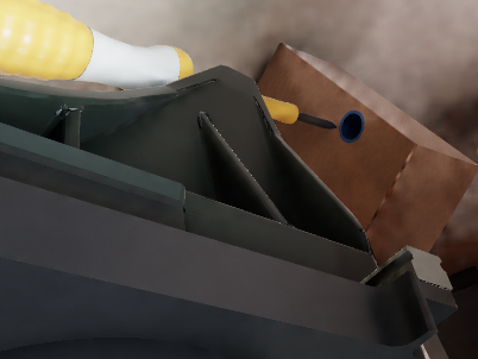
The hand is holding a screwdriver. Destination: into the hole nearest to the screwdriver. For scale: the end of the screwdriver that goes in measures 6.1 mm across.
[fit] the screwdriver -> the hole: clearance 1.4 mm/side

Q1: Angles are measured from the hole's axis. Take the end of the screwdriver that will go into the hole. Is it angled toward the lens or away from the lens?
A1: Away from the lens
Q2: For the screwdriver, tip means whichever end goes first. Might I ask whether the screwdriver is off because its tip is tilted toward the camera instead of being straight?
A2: No
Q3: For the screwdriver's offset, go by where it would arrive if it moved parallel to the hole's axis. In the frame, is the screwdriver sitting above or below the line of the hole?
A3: Below
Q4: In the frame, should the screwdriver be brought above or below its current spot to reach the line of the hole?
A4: Above
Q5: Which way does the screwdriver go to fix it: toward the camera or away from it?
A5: Toward the camera, 2.0 mm.
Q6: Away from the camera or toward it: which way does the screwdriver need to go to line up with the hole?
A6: toward
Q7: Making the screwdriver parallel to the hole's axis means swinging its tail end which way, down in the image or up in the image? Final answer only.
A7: Up
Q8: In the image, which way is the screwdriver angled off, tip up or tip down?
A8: Tip up
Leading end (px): [336, 127]
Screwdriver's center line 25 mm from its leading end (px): [282, 111]
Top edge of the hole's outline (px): [355, 113]
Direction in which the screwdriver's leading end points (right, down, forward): [0.66, 0.22, 0.72]
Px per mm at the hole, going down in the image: 3.0
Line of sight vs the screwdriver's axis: 42.6°
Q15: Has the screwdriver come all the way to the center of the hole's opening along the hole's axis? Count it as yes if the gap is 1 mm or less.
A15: No
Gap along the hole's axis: 4.7 mm
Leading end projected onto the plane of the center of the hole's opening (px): [345, 130]
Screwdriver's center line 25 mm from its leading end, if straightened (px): [280, 108]
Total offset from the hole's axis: 2.7 mm
